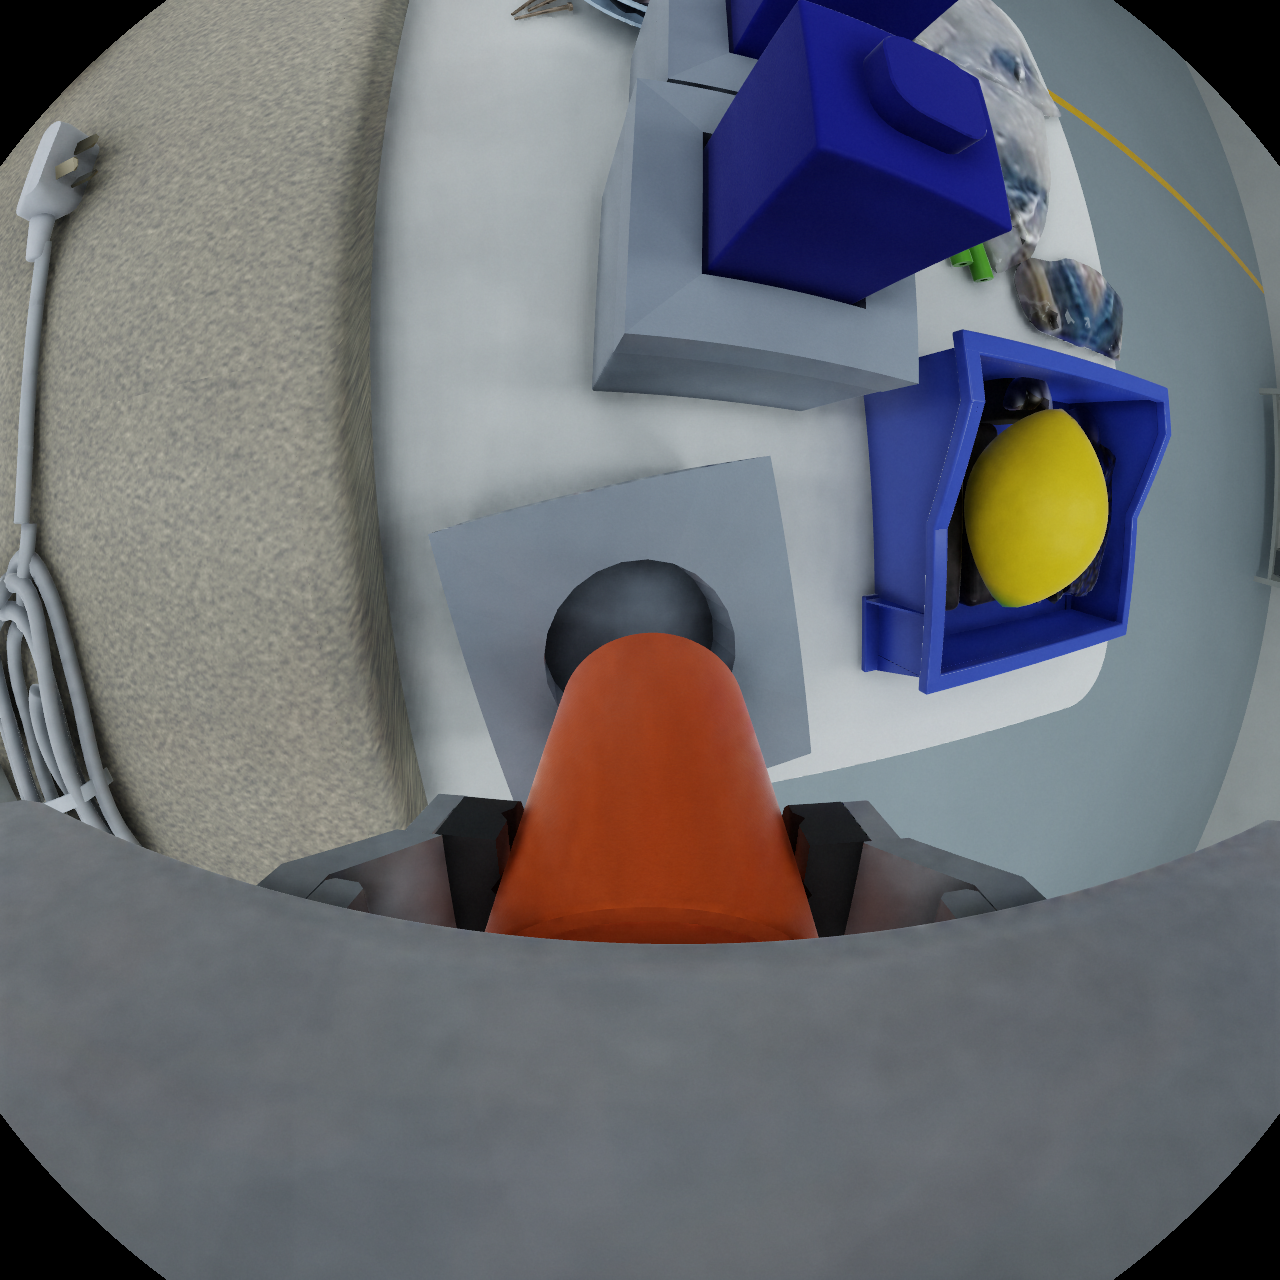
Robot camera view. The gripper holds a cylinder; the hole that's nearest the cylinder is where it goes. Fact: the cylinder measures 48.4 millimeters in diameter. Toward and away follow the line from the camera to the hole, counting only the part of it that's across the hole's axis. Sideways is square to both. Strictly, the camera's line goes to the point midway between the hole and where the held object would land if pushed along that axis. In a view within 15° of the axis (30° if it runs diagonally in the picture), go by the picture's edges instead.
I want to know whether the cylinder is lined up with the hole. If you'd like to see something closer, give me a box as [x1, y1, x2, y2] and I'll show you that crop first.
[420, 480, 980, 1040]
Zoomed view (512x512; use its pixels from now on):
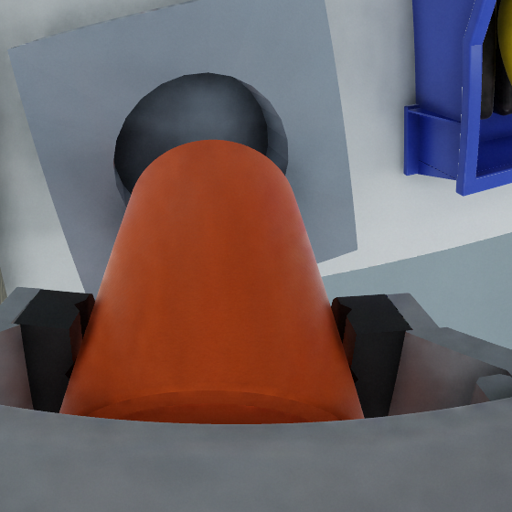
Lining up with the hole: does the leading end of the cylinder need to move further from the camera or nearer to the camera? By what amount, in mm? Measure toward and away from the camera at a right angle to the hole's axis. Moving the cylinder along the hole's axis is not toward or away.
Nearer, 13.0 mm
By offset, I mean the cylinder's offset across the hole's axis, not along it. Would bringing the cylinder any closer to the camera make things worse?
No
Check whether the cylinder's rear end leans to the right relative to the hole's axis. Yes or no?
No
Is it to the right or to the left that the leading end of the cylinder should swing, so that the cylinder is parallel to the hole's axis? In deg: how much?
Left, 13 degrees
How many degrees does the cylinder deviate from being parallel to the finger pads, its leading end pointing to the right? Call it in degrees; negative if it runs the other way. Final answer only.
0
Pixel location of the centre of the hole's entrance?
(203, 162)
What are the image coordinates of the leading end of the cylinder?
(212, 218)
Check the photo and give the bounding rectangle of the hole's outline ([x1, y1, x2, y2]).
[114, 72, 288, 243]
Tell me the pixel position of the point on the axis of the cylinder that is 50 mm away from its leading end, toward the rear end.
(211, 334)
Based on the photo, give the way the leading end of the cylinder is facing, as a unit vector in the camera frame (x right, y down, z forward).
[0.02, -0.34, 0.94]
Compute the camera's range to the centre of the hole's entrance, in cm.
14.7 cm
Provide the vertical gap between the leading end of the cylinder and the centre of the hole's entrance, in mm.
8.3 mm
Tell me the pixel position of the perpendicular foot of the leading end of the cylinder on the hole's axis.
(209, 171)
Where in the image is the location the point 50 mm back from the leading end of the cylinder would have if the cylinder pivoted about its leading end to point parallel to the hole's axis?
(264, 314)
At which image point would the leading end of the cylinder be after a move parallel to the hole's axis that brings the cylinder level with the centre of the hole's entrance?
(206, 207)
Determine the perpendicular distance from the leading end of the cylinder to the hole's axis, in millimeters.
14.4 mm
